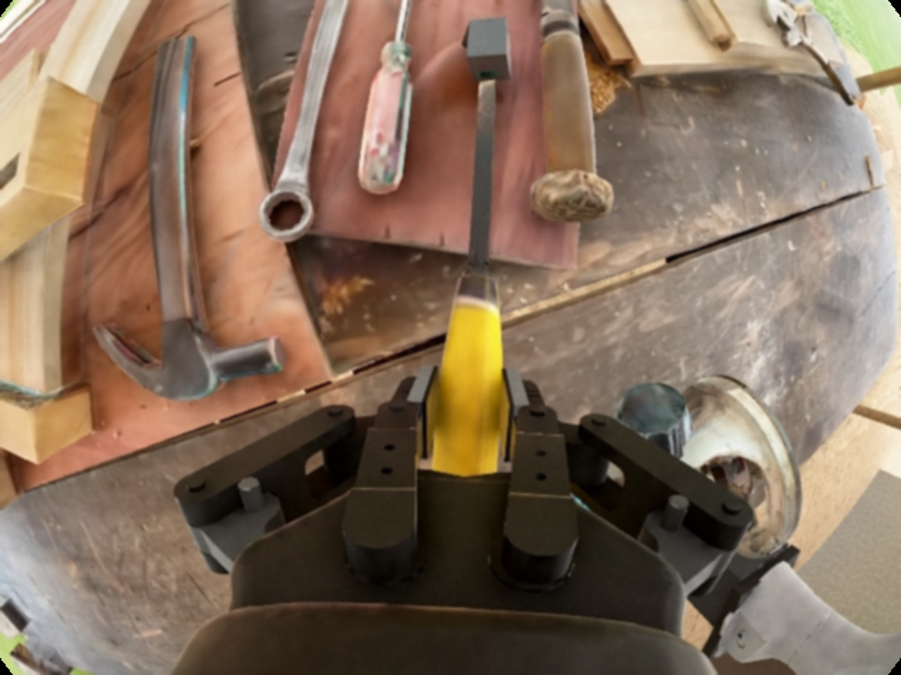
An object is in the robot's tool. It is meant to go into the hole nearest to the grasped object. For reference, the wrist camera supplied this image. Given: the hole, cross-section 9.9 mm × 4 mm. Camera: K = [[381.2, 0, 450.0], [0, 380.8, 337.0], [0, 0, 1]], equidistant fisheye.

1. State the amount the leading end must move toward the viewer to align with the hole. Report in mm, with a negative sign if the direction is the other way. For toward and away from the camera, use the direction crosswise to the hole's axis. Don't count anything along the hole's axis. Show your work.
Leading end at (487, 81), hole at (488, 74)
Gap along the axis ≈ 7.6 mm
Pushed straight in, it lands at (487, 72)
Its miss has a component of 1.9 px toward the viewer
Scale that way ≈ 1.24 px/mm
Offset = 1.9 / 1.24 = 1.5 mm
So: -1.5
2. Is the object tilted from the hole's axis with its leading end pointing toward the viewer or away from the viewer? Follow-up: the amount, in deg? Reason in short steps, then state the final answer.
Leading end at (487, 81)
50 mm back along its center line: (484, 151)
If it were straight, that would be at (484, 150)
The difference has a component of 1.0 px away from the viewer
At about 1.2 px/mm, that's 1.0 / 1.2 = 0.8 mm
Its tail end leans asin(0.8 / 50) = 1° that way, so its leading end points toward the viewer
So: Toward, 1°
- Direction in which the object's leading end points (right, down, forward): [0.07, -0.99, 0.12]
